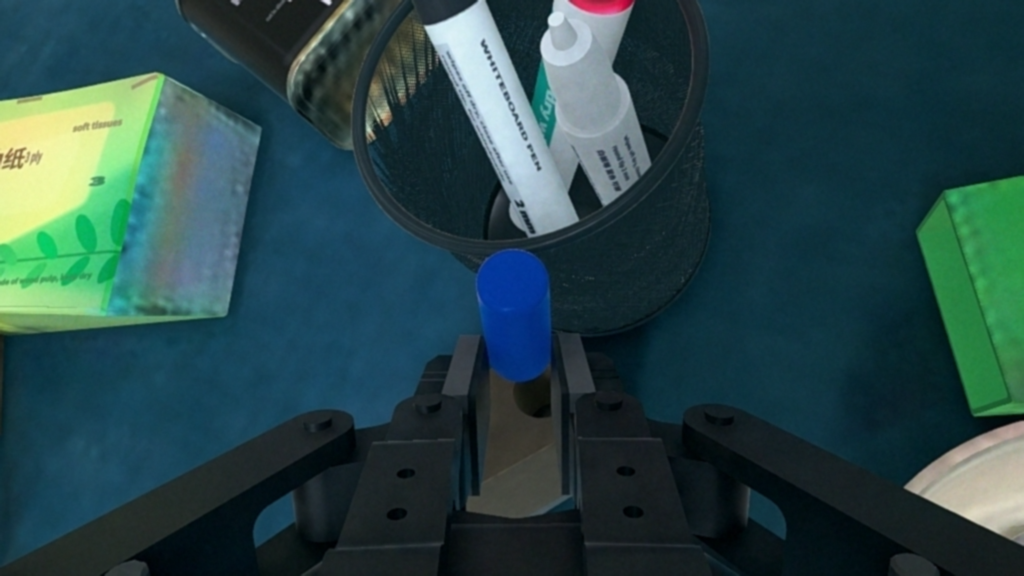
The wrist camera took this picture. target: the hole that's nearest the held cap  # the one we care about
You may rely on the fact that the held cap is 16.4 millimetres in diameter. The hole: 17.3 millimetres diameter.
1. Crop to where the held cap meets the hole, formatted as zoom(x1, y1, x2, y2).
zoom(350, 150, 660, 460)
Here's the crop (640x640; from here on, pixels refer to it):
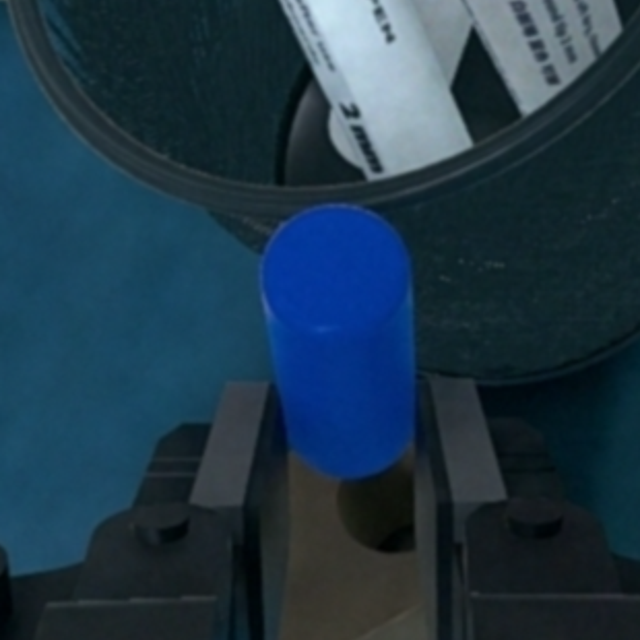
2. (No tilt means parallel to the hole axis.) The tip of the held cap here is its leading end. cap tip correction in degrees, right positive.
4.9
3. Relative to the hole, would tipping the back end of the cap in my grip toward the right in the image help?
No
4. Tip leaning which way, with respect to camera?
Away from the camera.
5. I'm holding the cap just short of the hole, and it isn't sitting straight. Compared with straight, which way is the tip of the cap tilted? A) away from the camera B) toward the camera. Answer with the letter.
A
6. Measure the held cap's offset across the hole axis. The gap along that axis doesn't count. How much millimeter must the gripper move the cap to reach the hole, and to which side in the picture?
2 mm to the right
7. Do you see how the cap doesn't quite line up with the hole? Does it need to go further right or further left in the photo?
It needs to go further right.
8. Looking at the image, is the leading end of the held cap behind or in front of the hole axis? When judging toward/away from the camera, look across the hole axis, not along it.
In front
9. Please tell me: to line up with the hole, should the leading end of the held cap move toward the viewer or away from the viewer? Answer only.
Away
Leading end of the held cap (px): (349, 414)
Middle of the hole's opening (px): (397, 496)
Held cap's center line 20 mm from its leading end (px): (343, 353)
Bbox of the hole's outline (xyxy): [336, 441, 459, 553]
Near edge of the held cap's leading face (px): (369, 476)
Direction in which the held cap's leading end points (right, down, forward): [0.04, 0.42, 0.91]
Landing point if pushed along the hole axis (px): (385, 513)
